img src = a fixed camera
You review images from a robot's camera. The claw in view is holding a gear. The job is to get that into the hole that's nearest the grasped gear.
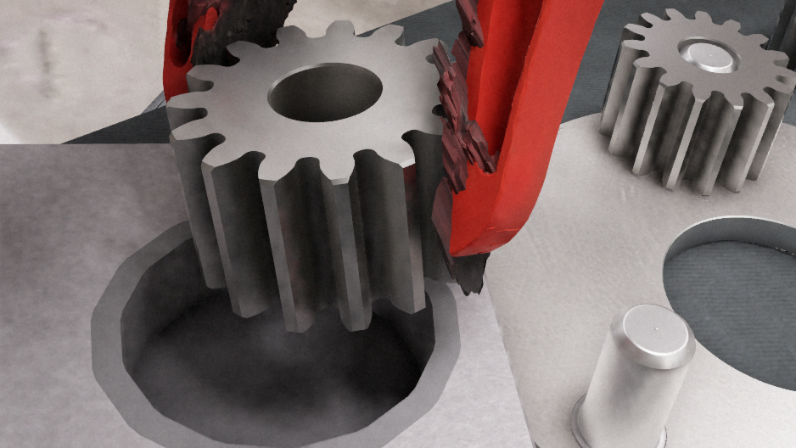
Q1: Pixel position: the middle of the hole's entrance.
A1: [283, 319]
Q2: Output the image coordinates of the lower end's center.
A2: [343, 234]
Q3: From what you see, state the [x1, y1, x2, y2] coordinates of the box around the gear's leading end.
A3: [198, 155, 483, 335]
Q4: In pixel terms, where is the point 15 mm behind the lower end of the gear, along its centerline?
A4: [333, 154]
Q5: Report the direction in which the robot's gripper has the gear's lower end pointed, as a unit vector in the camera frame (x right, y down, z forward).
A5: [-0.01, 0.82, 0.57]
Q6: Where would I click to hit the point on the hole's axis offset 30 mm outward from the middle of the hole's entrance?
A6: [292, 159]
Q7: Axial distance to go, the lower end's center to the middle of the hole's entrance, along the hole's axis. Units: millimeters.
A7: 7 mm
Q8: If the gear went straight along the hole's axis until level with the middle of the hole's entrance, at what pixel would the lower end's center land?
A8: [340, 269]
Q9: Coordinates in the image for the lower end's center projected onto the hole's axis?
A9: [285, 284]
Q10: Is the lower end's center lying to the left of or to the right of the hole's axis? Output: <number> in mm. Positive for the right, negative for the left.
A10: 8
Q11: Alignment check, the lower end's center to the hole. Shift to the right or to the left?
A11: Left
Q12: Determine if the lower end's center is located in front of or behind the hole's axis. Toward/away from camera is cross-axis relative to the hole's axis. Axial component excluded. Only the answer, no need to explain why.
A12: Behind
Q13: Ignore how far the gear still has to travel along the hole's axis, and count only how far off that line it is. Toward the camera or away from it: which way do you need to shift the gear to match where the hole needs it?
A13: Toward
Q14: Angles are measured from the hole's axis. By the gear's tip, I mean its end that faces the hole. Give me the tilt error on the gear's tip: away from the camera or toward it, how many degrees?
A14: Toward the camera, 3°
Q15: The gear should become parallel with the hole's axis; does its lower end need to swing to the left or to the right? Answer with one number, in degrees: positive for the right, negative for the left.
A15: -10
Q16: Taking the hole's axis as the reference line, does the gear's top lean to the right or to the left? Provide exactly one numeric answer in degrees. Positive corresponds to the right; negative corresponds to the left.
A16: -10
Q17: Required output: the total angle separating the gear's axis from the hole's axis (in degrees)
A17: 10 deg
